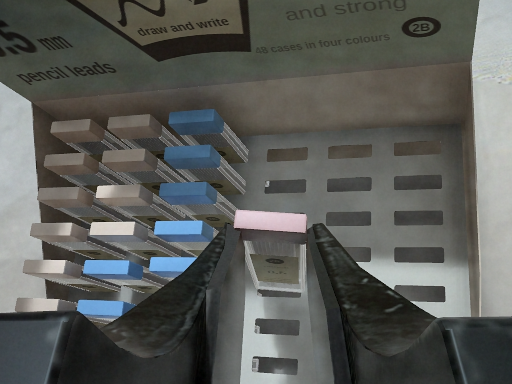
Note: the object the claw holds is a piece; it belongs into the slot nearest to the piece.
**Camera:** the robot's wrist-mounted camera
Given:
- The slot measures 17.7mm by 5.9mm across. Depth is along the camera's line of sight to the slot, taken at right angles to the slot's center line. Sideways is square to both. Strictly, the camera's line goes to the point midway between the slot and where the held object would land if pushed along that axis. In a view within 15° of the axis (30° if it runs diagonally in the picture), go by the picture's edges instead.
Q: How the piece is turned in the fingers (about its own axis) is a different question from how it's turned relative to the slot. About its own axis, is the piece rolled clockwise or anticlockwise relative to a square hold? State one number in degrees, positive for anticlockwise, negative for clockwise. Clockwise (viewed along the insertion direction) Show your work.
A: Across its leading end, its midline runs from (256, 282) to (304, 286)
Square in the fingers, that would run from (256, 284) to (304, 283)
So it's rolled about 6° clockwise
So: -6
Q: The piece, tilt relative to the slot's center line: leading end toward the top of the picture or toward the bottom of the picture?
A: Down
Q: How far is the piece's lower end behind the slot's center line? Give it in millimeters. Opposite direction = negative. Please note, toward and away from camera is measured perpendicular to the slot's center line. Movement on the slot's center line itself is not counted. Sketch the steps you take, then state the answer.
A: Leading end at (280, 284), slot at (279, 289)
Gap along the axis ≈ 9.4 mm
Pushed straight in, it lands at (286, 288)
Its miss has a component of 5.8 px toward the viewer
Scale that way ≈ 2.49 px/mm
Offset = 5.8 / 2.49 = 2.3 mm
So: -2.3
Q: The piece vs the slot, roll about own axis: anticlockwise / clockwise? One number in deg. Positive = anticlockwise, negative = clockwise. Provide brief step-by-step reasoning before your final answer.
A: Across its leading end, its midline runs from (256, 282) to (304, 286)
Matched to the slot, that would run from (256, 282) to (304, 285)
So it's rolled about 1° clockwise
So: -1
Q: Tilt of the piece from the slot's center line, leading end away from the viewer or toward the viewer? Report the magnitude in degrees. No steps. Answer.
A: Away, 10°
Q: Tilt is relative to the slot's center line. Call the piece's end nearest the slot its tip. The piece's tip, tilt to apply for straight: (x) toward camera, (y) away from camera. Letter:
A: x
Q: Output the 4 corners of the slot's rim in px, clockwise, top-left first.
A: (257, 281), (301, 282), (301, 298), (256, 296)
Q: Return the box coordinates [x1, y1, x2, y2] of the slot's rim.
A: [256, 281, 301, 298]
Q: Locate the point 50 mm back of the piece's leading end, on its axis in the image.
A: (274, 246)
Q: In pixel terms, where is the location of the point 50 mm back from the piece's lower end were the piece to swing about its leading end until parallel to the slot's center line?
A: (235, 255)
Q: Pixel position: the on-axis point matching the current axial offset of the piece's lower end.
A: (272, 285)
